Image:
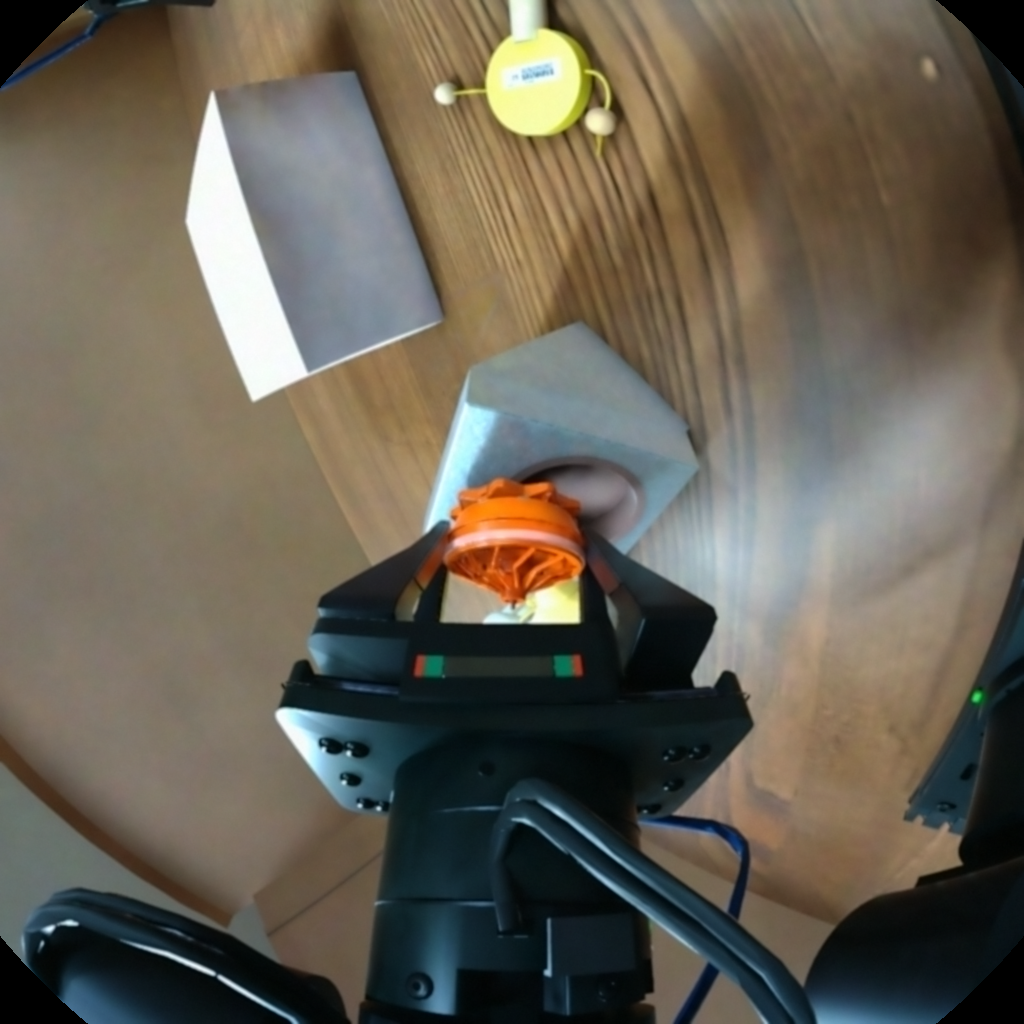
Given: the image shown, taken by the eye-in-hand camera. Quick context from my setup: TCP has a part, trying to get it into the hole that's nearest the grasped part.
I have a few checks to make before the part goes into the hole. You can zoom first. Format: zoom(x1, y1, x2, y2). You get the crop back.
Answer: zoom(320, 310, 730, 720)
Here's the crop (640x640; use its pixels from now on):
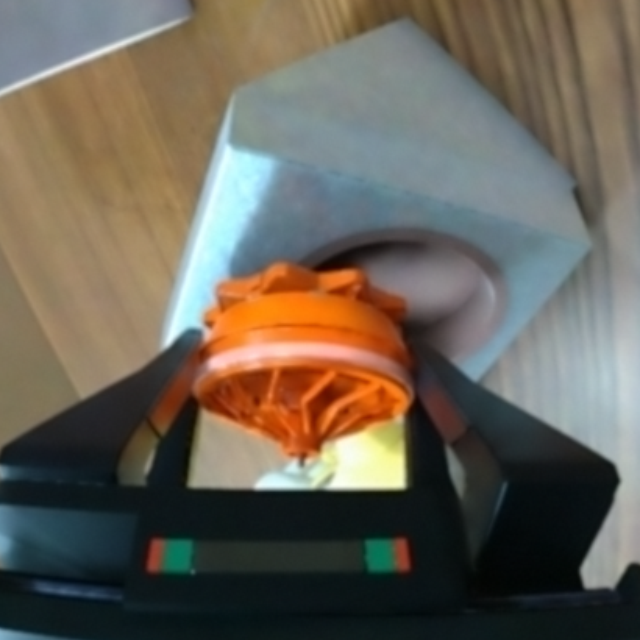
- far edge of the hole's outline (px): (390, 374)
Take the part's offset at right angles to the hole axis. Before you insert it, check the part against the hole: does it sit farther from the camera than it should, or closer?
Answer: Closer
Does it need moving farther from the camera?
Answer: Yes.
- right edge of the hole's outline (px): (493, 309)
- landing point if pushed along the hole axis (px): (305, 289)
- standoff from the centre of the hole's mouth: 8.2 mm
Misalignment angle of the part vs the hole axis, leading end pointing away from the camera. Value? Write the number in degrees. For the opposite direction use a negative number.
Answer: -14
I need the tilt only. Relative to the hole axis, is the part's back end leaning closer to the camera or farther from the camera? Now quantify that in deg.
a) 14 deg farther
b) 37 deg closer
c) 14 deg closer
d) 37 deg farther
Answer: a
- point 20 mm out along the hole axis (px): (397, 376)
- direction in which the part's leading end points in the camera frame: [0.03, -0.90, 0.44]
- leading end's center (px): (305, 313)
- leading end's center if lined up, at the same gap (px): (394, 339)
